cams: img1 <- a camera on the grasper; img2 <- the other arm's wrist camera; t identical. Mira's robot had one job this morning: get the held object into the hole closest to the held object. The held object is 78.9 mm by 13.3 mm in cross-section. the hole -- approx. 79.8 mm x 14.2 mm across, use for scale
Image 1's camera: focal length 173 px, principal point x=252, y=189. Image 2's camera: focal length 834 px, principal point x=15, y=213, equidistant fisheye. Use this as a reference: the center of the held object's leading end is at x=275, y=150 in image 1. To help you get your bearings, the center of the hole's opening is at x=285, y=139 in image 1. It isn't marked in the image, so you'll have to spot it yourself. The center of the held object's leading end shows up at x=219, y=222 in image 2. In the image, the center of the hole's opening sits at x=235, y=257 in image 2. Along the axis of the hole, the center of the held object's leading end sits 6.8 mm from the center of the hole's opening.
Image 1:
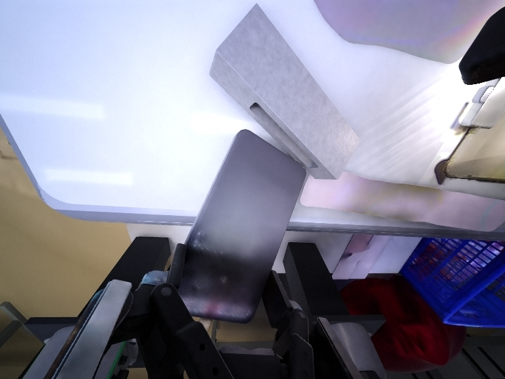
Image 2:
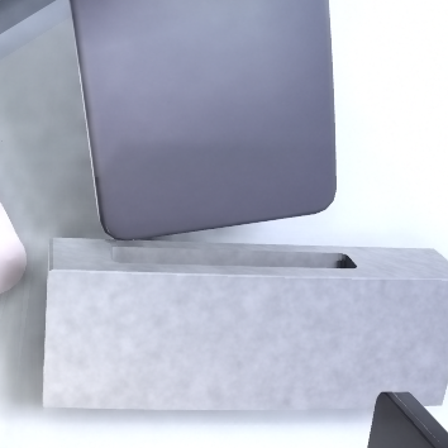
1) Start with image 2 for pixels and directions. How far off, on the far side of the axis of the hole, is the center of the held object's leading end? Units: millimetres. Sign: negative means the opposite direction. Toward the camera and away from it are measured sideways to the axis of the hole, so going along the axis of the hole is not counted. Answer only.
13.6
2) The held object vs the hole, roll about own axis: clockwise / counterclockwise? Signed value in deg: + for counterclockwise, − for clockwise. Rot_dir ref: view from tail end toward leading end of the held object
1
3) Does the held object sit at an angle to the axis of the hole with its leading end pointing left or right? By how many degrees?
right, 9°
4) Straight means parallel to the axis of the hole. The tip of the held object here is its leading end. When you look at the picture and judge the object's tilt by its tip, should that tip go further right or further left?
The tip should go further left.
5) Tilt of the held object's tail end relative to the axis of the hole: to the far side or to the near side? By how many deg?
near side, 7°
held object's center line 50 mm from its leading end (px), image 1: x=255, y=198
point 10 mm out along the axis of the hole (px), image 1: x=279, y=148
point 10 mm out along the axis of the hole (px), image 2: x=239, y=227
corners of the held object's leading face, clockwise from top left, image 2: x=110, y=229, x=316, y=200, x=328, y=214, x=114, y=245
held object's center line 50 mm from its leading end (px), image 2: x=208, y=73
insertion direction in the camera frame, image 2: [-0.02, 0.95, 0.31]
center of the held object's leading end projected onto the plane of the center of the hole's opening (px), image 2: x=217, y=241
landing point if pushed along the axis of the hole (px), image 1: x=279, y=144
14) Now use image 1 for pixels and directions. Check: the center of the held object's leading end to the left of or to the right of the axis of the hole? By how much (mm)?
left, 2.5 mm
